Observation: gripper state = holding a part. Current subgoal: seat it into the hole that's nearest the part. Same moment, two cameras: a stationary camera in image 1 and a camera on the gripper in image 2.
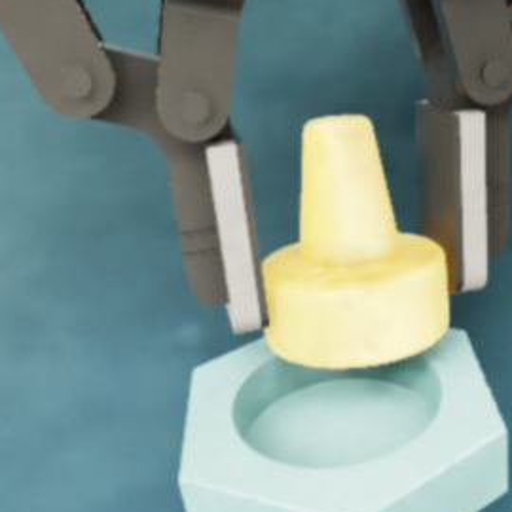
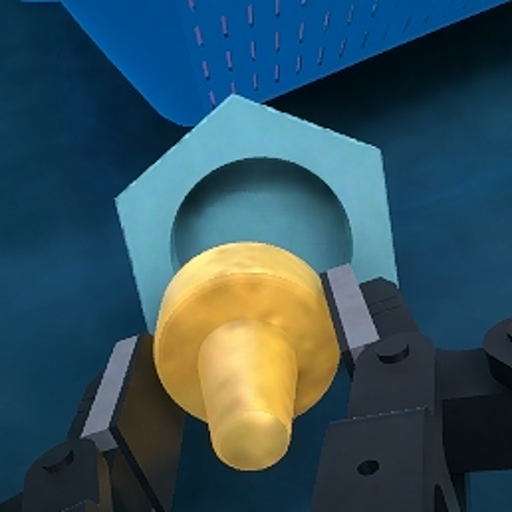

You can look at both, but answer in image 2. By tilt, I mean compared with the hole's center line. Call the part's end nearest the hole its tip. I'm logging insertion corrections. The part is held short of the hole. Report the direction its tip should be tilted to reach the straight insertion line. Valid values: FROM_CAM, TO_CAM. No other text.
FROM_CAM
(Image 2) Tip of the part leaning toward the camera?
Yes
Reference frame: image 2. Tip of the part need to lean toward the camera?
No
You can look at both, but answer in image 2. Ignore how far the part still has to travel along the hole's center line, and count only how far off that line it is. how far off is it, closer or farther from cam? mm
farther, 14.6 mm
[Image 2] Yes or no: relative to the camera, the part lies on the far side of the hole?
Yes
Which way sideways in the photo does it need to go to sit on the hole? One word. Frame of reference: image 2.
right
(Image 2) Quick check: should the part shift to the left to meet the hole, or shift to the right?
It should shift to the right.
